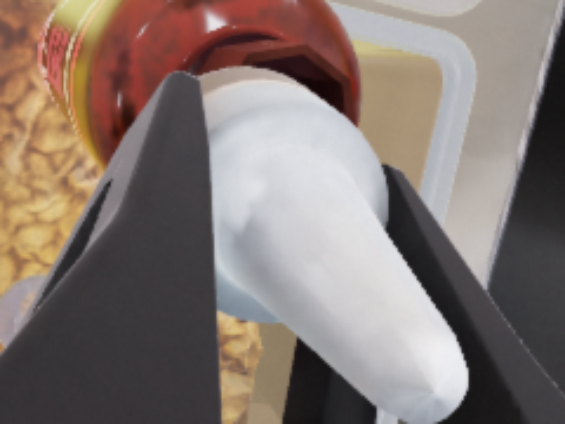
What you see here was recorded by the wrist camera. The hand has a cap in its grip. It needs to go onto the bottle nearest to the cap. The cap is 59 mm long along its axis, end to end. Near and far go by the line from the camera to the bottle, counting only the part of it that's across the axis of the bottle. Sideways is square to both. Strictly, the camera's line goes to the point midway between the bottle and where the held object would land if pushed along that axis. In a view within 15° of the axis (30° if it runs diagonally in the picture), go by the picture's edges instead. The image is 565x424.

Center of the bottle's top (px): [287, 121]
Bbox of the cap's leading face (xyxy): [136, 65, 334, 261]
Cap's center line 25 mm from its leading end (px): [294, 231]
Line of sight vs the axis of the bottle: 20.6°
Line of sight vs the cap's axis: 21.7°
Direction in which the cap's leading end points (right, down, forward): [-0.28, -0.25, 0.93]
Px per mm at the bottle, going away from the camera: 6.5
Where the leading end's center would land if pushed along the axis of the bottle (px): [229, 160]

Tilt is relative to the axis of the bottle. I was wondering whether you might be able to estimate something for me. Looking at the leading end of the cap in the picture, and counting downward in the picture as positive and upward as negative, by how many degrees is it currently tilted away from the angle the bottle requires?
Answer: -6.4°

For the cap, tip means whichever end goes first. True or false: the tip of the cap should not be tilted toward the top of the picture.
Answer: True

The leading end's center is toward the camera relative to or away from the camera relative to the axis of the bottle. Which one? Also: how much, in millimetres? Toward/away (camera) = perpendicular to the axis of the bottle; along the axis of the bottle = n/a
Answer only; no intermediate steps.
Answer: 5.3 mm toward

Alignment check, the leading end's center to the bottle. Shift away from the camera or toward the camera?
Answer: Away

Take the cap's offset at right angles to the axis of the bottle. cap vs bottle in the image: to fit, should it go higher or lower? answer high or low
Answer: high
